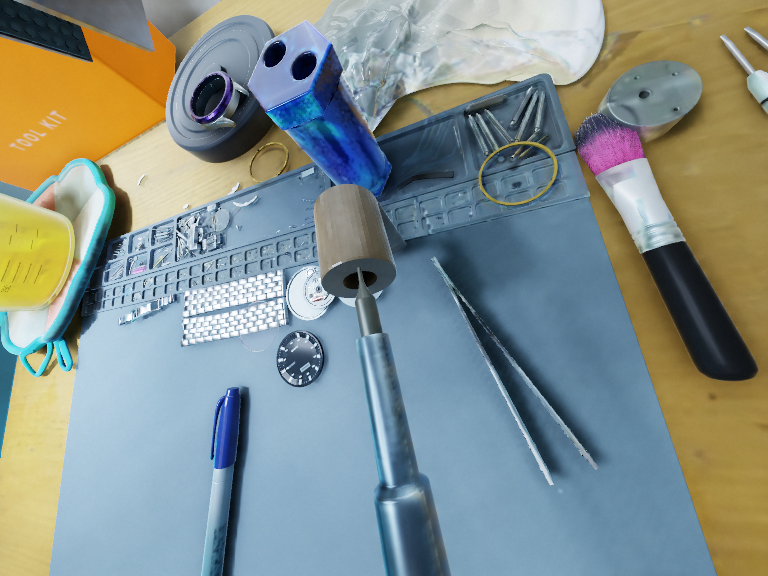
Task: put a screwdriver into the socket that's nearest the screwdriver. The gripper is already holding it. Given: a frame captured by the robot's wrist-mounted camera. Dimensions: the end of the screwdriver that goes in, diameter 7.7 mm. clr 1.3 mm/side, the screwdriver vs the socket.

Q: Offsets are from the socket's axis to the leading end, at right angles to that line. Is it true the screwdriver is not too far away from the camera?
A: Yes
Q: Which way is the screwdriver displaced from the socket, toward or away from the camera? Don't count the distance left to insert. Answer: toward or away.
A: toward
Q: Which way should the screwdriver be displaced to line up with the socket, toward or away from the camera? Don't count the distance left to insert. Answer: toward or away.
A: away
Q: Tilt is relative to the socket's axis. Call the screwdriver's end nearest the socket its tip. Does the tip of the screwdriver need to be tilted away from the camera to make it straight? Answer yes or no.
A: yes
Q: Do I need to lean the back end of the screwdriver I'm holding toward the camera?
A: Yes.
